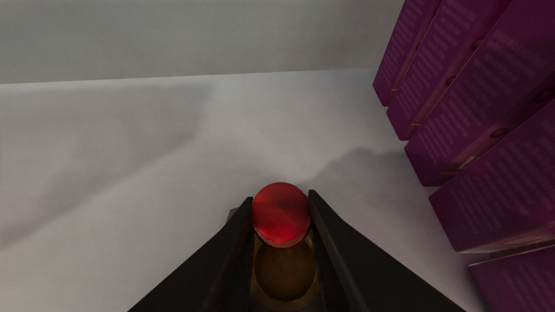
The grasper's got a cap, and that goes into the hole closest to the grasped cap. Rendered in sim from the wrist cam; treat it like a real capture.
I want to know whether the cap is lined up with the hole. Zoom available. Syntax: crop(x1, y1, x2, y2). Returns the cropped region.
crop(150, 62, 400, 312)
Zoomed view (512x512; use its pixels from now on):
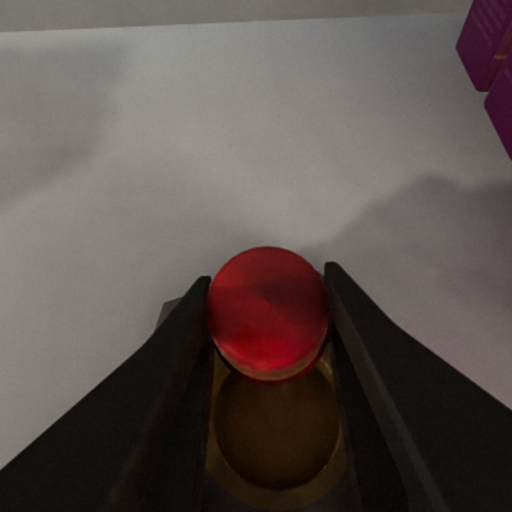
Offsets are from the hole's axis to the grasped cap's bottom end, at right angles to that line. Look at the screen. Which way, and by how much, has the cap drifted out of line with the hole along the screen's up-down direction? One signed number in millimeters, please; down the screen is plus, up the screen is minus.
-20.1 mm
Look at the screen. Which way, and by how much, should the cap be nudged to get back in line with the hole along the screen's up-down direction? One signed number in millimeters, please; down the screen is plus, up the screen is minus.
+20.1 mm
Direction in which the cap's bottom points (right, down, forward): [0.04, 0.49, 0.87]
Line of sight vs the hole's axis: 9°
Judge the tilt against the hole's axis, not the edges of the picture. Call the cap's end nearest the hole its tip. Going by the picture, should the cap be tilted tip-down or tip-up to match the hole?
tip-down
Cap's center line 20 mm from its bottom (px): x=267, y=304
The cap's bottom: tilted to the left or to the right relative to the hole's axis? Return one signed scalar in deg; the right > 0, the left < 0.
1
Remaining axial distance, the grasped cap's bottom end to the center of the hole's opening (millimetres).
Hard to tell from nearly end-on: probably 0 to 14 mm. A side view would settle it.
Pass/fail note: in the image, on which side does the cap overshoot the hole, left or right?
Left
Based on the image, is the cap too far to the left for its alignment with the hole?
Yes
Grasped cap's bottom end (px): x=270, y=322
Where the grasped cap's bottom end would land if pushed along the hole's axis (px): x=270, y=330
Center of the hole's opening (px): x=276, y=406
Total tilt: 7°
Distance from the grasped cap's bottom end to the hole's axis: 20.1 mm
